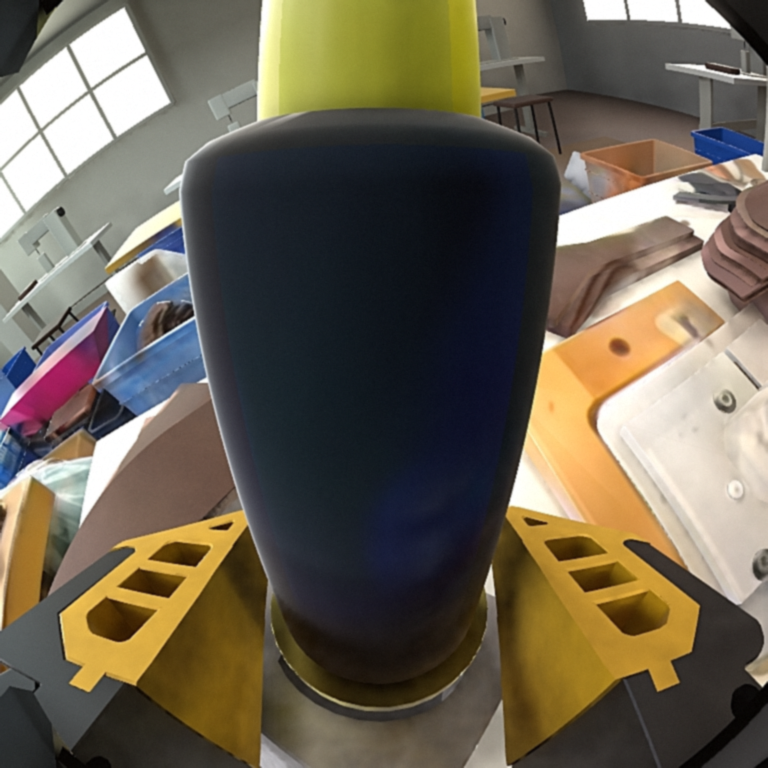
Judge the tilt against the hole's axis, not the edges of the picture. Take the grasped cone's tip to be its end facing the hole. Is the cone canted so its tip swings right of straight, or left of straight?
Right

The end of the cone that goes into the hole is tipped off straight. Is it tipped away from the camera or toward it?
away

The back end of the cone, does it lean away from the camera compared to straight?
No

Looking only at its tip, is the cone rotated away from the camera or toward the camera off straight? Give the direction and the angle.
Away from the camera, 20°
